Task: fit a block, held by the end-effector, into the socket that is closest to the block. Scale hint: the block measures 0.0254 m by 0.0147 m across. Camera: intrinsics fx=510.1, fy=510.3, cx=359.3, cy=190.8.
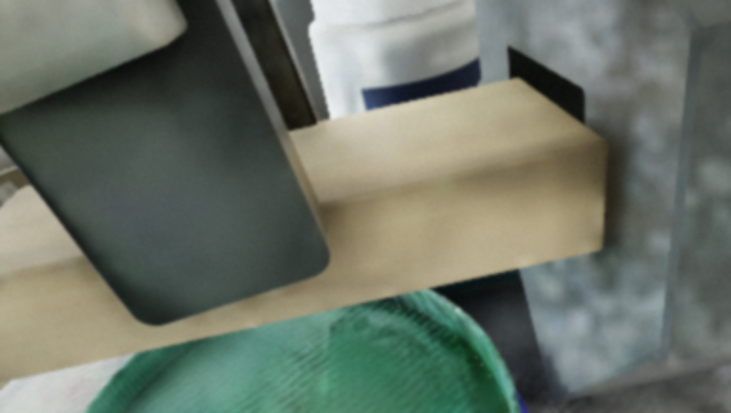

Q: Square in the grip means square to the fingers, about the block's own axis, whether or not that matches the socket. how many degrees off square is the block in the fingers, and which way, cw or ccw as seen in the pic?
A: 2.9° ccw
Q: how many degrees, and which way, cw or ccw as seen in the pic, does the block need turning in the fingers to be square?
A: 2.9° cw
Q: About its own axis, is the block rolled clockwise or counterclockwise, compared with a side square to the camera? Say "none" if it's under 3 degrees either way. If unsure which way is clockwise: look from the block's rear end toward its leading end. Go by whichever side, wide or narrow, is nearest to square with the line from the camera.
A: Clockwise
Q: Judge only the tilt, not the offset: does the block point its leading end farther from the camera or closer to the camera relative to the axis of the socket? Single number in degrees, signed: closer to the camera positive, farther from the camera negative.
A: -0.9
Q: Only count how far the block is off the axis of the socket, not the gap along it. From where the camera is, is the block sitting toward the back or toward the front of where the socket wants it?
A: front
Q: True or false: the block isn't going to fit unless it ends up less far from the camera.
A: False
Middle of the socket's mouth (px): (541, 116)
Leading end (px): (557, 154)
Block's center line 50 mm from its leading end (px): (194, 234)
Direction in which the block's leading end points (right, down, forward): [0.98, -0.22, 0.00]
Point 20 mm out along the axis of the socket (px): (410, 145)
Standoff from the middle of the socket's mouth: 1.7 mm
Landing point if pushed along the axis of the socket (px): (570, 151)
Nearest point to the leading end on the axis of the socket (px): (530, 119)
